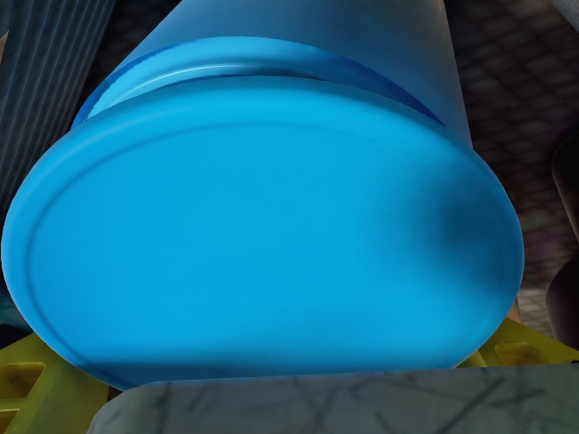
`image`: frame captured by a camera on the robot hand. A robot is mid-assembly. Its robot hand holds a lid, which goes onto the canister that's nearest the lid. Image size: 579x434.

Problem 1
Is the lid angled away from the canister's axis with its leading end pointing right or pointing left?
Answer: Left
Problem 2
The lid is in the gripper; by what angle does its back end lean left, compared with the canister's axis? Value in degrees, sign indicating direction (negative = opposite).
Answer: -9.8
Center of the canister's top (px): (268, 253)
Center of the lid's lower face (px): (274, 296)
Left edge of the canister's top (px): (72, 203)
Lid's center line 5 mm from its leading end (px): (274, 316)
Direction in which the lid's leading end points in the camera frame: [-0.05, -0.72, 0.69]
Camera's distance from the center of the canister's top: 10.9 cm
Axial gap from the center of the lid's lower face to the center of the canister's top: 12 mm
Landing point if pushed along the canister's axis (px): (284, 257)
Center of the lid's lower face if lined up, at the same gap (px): (257, 292)
